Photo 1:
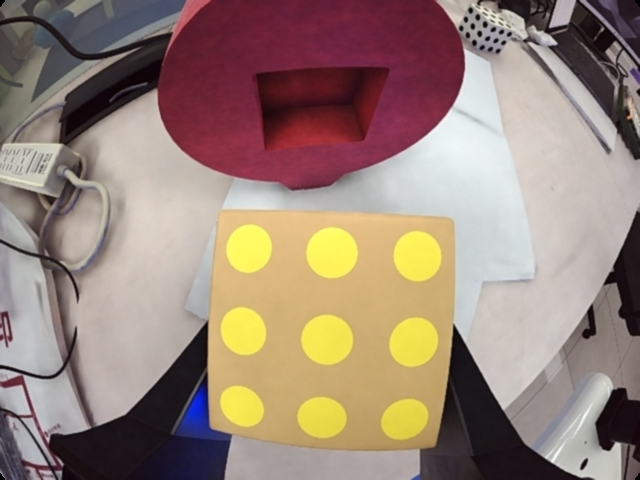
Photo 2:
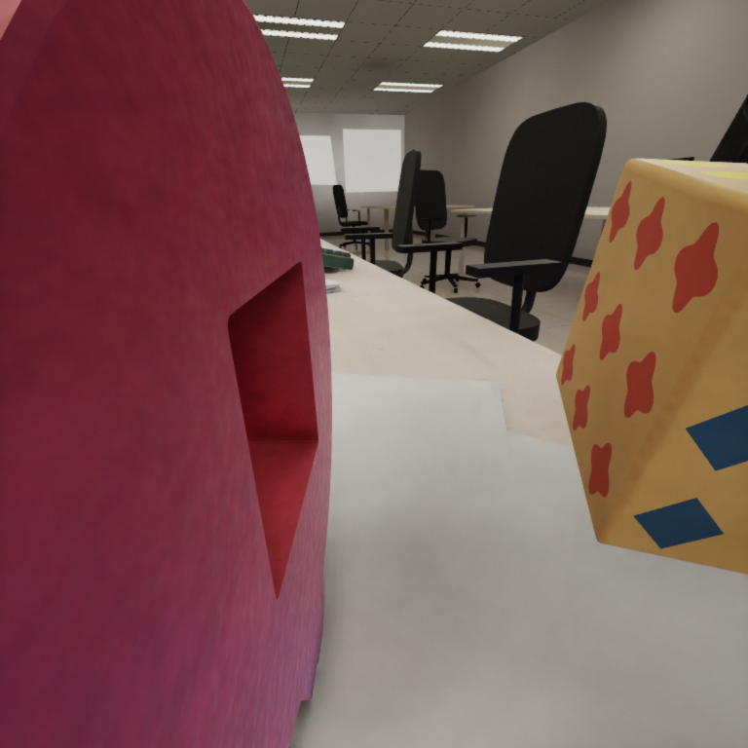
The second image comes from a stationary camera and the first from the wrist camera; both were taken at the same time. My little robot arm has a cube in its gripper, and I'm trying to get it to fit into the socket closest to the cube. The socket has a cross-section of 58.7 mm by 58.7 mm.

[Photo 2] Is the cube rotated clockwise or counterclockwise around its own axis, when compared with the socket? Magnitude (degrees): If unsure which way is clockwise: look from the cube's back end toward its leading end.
9° counterclockwise

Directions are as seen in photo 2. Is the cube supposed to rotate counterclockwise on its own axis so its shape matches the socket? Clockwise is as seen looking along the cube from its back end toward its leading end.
no

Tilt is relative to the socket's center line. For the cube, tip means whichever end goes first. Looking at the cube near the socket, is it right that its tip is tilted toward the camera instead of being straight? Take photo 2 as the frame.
No

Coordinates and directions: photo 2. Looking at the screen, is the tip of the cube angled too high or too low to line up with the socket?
Too high

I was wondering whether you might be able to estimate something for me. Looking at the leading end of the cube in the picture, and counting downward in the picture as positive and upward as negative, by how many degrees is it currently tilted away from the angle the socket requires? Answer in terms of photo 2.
-10°

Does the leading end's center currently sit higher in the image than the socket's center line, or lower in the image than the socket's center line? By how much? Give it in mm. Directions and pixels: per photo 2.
14.3 mm higher

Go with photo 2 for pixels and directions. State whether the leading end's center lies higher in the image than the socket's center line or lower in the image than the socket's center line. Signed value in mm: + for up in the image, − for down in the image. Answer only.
14.3

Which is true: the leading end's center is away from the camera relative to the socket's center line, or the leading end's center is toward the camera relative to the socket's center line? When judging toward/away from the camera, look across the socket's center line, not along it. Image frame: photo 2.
toward

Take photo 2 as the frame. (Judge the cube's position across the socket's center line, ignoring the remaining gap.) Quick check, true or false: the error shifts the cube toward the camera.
True
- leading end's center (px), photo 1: (337, 234)
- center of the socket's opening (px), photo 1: (319, 112)
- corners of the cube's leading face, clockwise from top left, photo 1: (216, 207), (455, 215), (404, 250), (273, 244)
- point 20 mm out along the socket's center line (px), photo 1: (326, 144)
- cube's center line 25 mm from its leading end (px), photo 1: (333, 311)
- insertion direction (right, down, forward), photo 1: [-0.17, -0.96, 0.24]
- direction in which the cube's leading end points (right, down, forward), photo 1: [0.06, -0.98, 0.17]
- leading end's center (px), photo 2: (610, 333)
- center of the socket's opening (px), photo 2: (291, 404)
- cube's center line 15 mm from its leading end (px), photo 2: (694, 343)
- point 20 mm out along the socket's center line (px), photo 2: (375, 403)
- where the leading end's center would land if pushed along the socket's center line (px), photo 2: (274, 339)
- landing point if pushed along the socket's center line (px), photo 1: (307, 86)

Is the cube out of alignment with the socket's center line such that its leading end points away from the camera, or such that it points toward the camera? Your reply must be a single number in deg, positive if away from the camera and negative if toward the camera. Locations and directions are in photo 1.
-2
